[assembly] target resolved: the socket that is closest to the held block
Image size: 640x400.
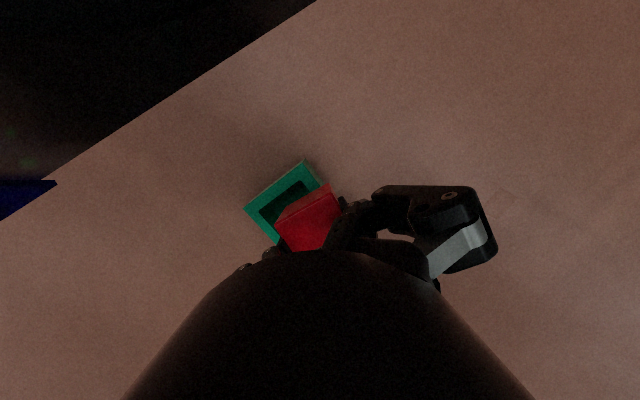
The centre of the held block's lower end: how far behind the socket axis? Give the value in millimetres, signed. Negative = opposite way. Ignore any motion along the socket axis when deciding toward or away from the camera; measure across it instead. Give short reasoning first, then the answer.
Leading end at [319, 215], socket at [295, 216]
Gap along the axis ≈ 4.4 mm
Pushed straight in, it lands at [319, 213]
Its miss has a component of 6.4 px toward the viewer
Scale that way ≈ 0.93 px/mm
Offset = 6.4 / 0.93 = 6.9 mm
Answer: -6.9

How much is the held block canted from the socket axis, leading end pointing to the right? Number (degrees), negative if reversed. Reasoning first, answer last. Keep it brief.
Leading end at [319, 215]
30 mm back along its center line: [318, 226]
If it were straight, that would be at [318, 229]
The difference has a component of 0.5 px to the left
At about 1.21 px/mm, that's 0.5 / 1.21 = 0.4 mm
Its tail end leans asin(0.4 / 30) = 1° that way, so its leading end points to the right
Answer: 1

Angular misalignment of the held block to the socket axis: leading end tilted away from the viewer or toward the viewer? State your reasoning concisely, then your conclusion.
If it were straight, the held block would be seen about 23° from end-on
It's seen about 18° from end-on
Its tail end leans 23 - 18 = 5° toward the viewer, so its leading end points away from the viewer
Answer: away

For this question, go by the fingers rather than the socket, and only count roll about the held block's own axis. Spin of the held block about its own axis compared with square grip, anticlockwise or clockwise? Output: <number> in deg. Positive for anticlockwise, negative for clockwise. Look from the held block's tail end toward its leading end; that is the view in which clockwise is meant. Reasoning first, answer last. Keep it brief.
Across its leading end, its midline runs from [298, 227] to [341, 203]
Square in the fingers, that would run from [297, 227] to [341, 203]
So it's rolled about 0°
Answer: 0

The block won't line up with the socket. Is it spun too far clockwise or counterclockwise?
It's spun 6° too far clockwise.

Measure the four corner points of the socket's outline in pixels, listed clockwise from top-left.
[257, 211], [300, 179], [333, 221], [291, 249]

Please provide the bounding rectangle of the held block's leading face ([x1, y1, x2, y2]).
[284, 181, 353, 246]

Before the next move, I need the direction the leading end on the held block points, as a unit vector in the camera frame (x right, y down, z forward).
[0.01, -0.23, 0.97]

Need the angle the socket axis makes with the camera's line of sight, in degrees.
24
